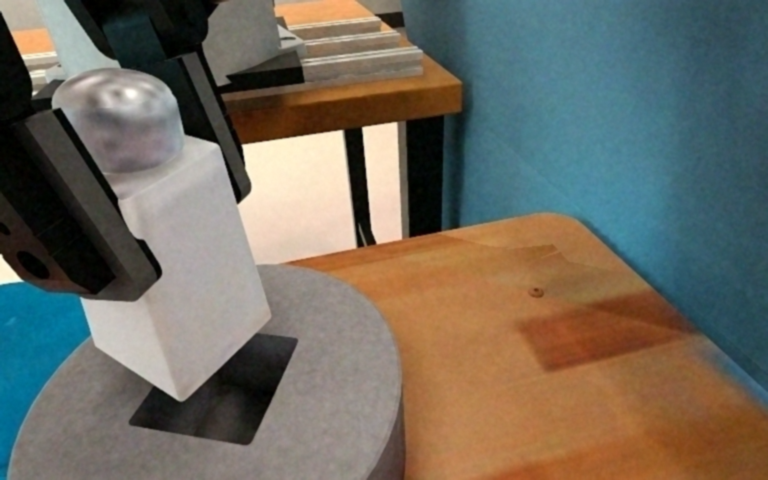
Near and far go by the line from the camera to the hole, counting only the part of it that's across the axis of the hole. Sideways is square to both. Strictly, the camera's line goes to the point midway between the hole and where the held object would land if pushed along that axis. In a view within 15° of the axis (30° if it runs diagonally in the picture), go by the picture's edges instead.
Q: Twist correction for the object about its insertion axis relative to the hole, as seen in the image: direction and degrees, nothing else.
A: counterclockwise 18°
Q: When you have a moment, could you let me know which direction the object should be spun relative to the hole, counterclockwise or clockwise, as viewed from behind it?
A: Counterclockwise
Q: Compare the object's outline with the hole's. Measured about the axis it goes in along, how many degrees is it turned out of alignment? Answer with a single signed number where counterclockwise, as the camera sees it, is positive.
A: -18 degrees
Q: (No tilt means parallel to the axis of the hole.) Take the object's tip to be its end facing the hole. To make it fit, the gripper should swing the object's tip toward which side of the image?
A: Right
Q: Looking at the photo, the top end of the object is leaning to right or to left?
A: right
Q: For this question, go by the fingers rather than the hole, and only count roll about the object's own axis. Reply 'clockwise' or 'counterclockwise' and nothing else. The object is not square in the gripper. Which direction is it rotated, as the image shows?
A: clockwise
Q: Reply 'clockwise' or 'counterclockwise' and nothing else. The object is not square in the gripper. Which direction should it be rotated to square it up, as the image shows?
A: counterclockwise
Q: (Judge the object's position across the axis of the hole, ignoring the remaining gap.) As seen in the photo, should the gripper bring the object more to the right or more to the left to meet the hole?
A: It should bring it more to the right.
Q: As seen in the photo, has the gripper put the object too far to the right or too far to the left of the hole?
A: It has put it too far to the left.
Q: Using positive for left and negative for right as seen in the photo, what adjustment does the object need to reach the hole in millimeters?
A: -2.7 mm
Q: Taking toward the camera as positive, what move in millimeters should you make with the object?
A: 12.8 mm
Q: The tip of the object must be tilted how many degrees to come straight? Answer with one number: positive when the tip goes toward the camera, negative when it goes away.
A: +5°
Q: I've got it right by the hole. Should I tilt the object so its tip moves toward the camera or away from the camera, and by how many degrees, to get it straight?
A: Tip toward the camera, 5°
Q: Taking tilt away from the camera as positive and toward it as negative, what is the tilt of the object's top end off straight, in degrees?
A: -5°
